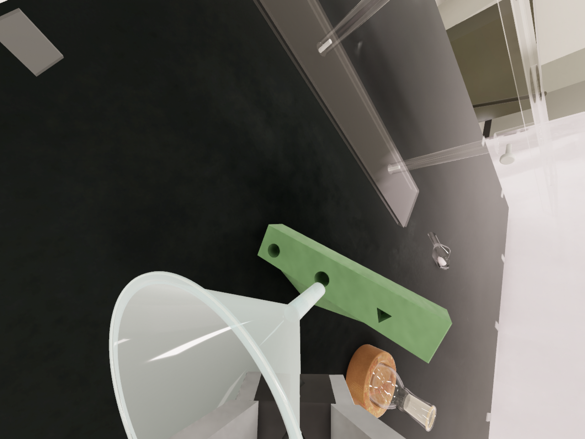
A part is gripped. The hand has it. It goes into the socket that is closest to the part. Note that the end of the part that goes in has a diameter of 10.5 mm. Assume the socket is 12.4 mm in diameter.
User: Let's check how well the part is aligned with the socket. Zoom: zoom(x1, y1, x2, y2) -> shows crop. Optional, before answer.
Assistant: zoom(270, 230, 370, 330)
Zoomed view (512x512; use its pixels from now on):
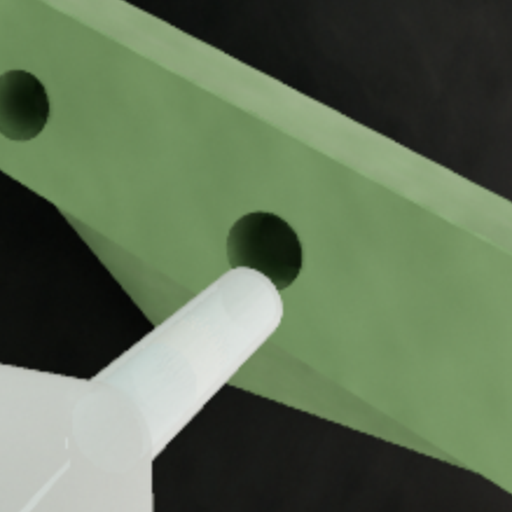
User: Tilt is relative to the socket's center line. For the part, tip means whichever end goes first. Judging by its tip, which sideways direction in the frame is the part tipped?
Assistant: Right
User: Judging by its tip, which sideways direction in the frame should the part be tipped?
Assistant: Left
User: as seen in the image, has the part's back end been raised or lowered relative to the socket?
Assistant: it's been lowered.
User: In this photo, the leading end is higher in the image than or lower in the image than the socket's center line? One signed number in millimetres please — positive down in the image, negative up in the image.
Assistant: +3.5
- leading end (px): (248, 302)
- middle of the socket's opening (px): (263, 251)
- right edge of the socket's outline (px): (302, 257)
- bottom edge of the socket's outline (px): (263, 292)
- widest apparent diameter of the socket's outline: 84 px
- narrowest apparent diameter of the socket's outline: 72 px
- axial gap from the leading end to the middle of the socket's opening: 14.1 mm
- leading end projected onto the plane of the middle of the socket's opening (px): (282, 277)
